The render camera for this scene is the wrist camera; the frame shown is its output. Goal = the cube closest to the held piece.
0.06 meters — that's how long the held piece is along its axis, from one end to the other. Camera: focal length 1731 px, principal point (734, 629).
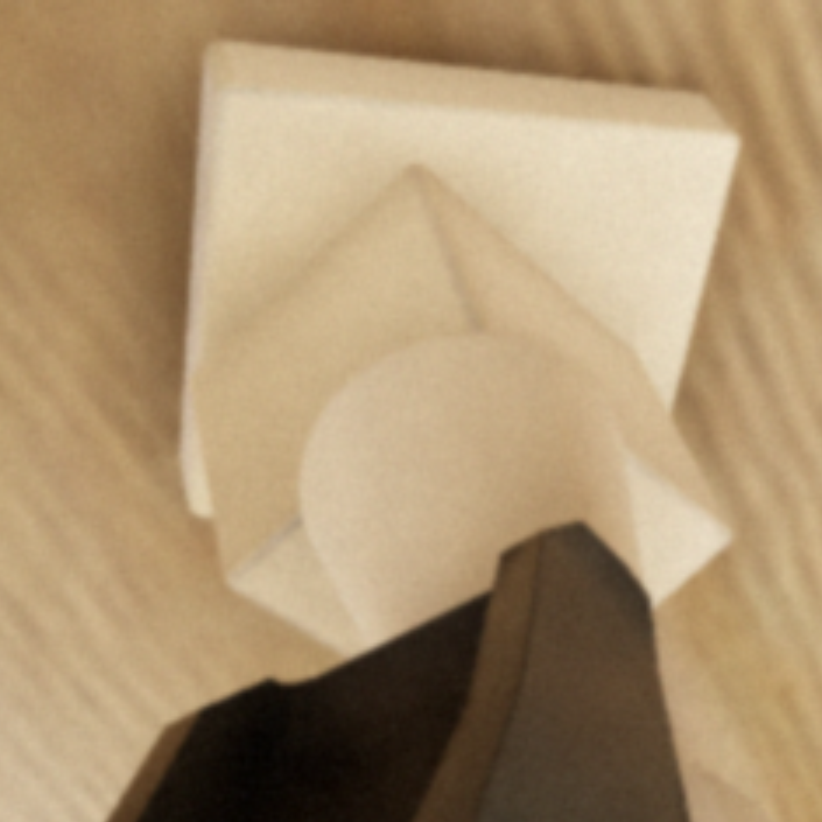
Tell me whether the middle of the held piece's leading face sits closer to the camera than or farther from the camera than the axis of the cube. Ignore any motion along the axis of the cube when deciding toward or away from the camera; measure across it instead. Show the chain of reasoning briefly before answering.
Leading end at (465, 479), cube at (492, 563)
Gap along the axis ≈ 3.5 mm
Pushed straight on, it lands at (455, 452)
Its miss has a component of 116.8 px closer to the camera
Scale that way ≈ 10.0 px/mm
Offset = 116.8 / 10.0 = 11.7 mm
Answer: closer
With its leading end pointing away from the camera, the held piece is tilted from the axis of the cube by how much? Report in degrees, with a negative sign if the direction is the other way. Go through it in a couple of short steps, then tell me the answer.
Leading end at (465, 479)
10 mm back along its center line: (488, 548)
If it were straight, that would be at (493, 561)
The difference has a component of 13.0 px closer to the camera
At about 10.87 px/mm, that's 13.0 / 10.87 = 1.2 mm
Its back end leans asin(1.2 / 10) = 7° that way, so its leading end points farther from the camera
Answer: 7
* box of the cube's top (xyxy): [218, 335, 740, 751]
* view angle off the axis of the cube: 40°
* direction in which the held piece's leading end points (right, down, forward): [-0.28, -0.55, 0.78]
